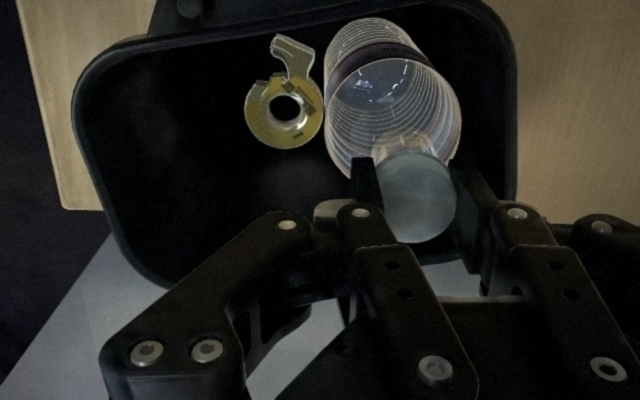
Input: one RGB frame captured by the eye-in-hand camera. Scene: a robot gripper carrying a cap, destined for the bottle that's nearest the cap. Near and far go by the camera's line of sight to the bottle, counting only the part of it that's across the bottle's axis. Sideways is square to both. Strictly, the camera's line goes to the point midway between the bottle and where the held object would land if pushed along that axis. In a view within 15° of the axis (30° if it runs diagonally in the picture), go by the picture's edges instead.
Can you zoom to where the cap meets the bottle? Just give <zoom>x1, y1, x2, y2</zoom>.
<zoom>300, 80, 470, 250</zoom>
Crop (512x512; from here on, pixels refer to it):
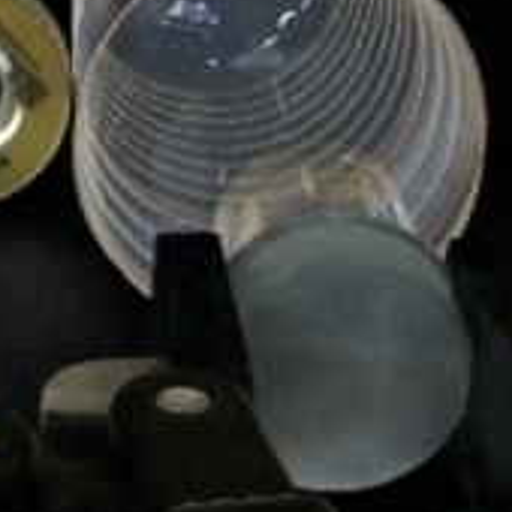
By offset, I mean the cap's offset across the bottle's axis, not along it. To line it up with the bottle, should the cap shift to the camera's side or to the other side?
the other side
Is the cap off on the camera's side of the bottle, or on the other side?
the camera's side
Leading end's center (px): [327, 333]
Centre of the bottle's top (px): [322, 270]
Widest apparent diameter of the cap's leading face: 268 px
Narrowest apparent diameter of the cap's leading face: 232 px
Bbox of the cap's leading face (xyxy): [196, 210, 461, 446]
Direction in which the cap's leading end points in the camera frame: [0.00, -0.47, 0.88]
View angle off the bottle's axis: 26°
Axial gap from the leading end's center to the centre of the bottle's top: 28.5 mm
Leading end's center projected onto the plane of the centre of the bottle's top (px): [294, 233]
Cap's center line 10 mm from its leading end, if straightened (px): [342, 375]
